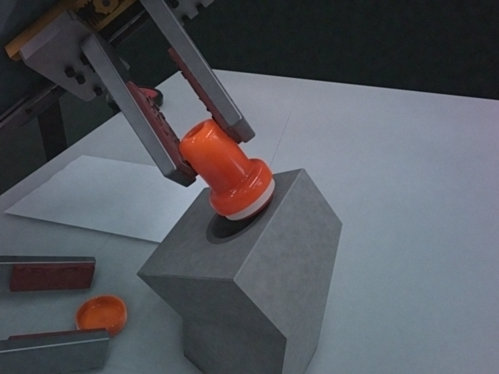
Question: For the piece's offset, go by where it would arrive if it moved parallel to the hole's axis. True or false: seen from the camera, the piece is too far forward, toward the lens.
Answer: True

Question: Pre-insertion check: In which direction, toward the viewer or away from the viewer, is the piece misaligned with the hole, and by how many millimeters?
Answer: Toward the viewer, 5.9 mm

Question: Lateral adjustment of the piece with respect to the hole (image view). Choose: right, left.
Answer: Left

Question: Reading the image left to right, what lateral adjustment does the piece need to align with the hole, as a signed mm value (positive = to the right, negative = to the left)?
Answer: -7.1 mm
